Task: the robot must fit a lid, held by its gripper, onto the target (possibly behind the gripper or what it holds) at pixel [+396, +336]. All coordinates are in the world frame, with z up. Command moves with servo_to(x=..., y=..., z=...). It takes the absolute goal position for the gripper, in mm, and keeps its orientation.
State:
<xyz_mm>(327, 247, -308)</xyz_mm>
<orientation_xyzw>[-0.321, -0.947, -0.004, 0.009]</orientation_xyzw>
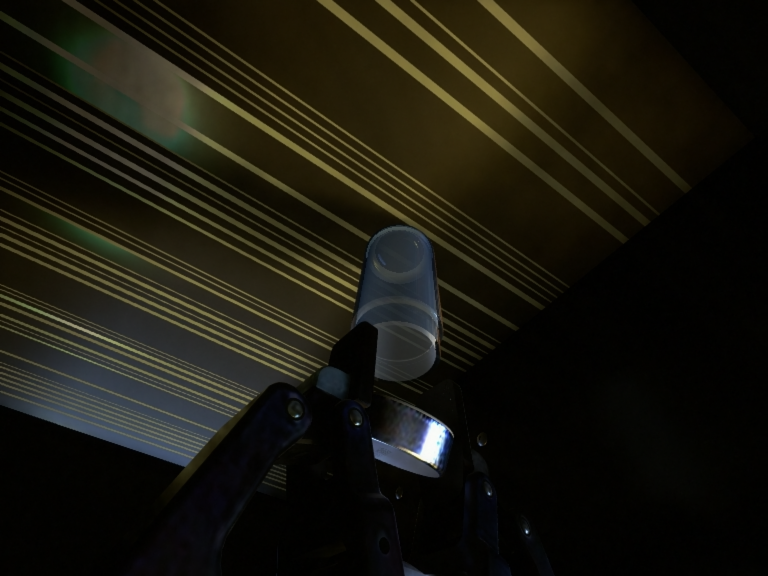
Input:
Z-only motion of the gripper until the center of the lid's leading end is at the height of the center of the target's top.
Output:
servo_to(x=327, y=247, z=-350)
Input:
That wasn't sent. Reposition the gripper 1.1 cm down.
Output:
servo_to(x=327, y=247, z=-319)
